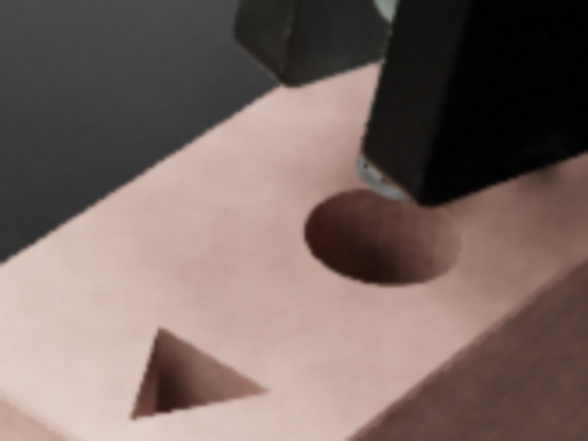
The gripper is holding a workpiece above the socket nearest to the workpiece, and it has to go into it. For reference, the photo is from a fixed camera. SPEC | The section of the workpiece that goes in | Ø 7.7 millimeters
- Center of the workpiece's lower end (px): (400, 171)
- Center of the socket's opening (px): (384, 235)
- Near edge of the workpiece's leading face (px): (397, 199)
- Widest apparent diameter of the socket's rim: 164 px
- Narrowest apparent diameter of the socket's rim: 98 px
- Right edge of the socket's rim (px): (466, 244)
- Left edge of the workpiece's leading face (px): (355, 162)
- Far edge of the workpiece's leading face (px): (403, 144)
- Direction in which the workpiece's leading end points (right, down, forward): [-0.14, 0.76, 0.63]
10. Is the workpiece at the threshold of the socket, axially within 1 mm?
Yes
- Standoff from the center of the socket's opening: 1 mm
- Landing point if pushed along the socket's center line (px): (400, 178)
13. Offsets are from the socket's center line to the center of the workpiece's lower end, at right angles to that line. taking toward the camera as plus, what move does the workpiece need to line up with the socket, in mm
+8 mm
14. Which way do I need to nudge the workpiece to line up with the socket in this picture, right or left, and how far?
Left, 1 mm
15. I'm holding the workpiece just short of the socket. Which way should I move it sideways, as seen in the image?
Left.
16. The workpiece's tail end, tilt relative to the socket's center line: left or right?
Right
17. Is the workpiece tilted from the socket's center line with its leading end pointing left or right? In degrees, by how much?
7 degrees left
